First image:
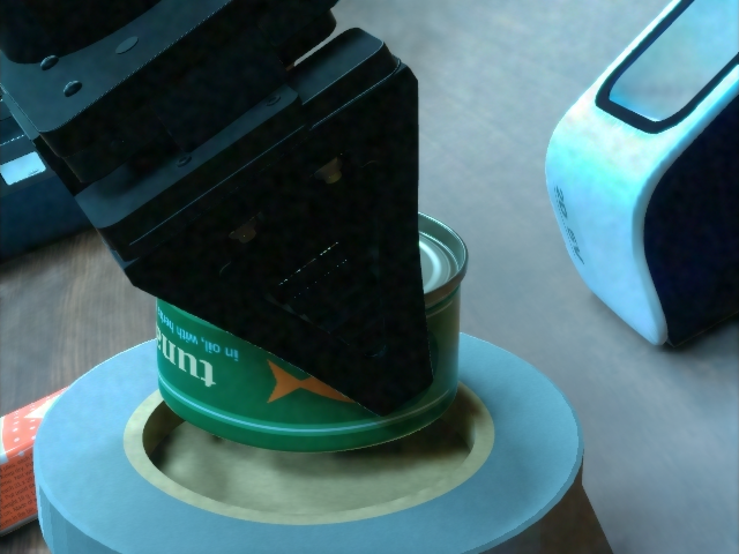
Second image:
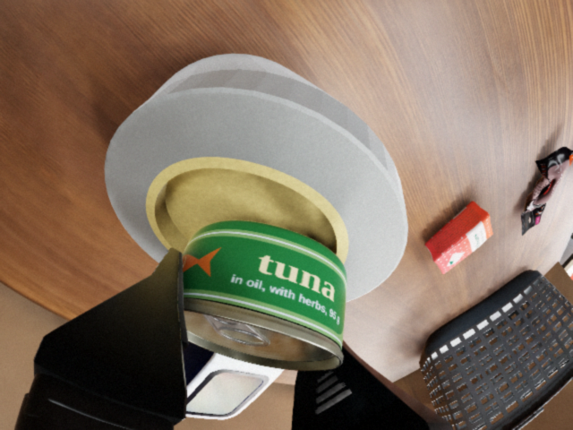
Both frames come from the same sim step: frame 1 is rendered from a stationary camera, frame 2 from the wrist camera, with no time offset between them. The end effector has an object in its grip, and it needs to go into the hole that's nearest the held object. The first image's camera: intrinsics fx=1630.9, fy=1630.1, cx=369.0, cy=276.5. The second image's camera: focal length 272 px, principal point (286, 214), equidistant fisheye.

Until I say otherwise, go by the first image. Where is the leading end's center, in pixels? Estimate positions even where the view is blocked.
(308, 385)

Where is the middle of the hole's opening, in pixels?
(309, 426)

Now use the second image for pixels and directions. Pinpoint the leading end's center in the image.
(265, 270)

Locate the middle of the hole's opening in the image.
(240, 243)

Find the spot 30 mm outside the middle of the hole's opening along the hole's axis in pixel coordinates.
(218, 311)

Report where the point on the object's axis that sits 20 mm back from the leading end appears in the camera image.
(254, 311)

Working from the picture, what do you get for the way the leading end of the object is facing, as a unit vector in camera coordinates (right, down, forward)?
[0.19, -0.74, 0.64]

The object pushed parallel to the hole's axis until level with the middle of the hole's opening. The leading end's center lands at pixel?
(266, 268)

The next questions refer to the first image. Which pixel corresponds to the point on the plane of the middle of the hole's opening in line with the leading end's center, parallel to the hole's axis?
(308, 388)

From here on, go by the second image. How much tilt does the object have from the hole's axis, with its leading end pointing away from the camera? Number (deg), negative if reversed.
-2

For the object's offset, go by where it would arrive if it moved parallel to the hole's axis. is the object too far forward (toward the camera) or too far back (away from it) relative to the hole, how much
too far back, 13.4 mm
